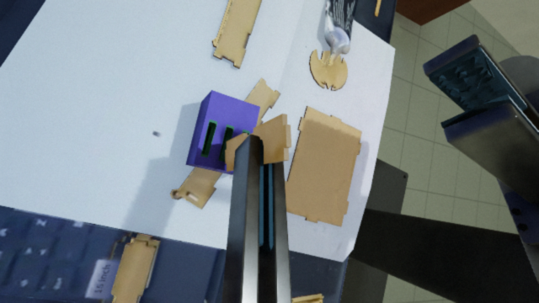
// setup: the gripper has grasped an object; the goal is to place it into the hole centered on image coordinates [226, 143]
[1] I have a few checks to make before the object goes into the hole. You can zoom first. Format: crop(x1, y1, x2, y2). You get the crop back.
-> crop(190, 110, 300, 220)
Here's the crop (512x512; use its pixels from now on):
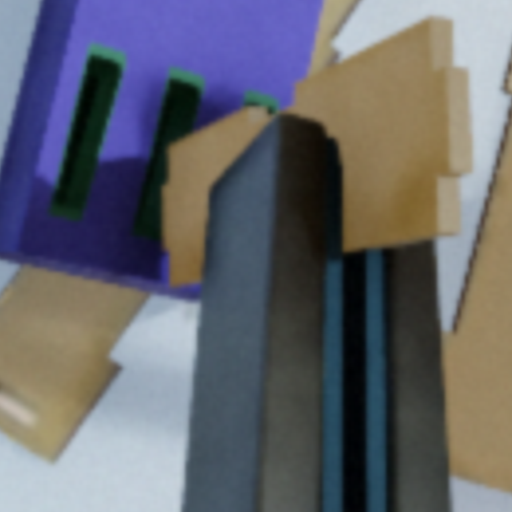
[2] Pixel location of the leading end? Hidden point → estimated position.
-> [171, 217]
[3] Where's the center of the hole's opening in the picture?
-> [169, 154]
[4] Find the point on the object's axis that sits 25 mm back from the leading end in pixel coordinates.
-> [231, 197]
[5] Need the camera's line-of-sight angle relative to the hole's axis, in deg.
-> 17
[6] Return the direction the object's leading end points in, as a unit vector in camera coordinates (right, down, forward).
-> [-0.46, 0.13, 0.88]
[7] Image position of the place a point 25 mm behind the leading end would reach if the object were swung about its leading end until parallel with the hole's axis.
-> [224, 210]
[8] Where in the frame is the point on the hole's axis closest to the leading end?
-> [174, 152]
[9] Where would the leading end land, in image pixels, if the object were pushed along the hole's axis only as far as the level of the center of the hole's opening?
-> [166, 218]
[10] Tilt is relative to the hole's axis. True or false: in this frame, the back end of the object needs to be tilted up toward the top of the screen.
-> False
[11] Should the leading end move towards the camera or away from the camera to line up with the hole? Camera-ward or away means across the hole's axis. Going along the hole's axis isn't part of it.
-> away
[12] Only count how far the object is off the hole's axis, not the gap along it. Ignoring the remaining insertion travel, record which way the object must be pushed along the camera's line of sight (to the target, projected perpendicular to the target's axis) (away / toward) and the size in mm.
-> Away, 2.8 mm
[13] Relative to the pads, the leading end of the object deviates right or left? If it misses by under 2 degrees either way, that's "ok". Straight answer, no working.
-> ok
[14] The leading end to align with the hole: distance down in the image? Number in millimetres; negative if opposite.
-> -9.5
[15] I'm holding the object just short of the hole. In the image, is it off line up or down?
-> down
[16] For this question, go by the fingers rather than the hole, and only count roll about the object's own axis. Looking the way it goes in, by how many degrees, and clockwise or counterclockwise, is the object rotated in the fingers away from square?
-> It's rotated 12° counterclockwise away from square.
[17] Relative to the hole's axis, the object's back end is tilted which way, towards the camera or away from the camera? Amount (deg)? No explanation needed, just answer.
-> 3 degrees away
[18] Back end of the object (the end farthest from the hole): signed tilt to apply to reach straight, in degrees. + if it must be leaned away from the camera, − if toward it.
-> -3°
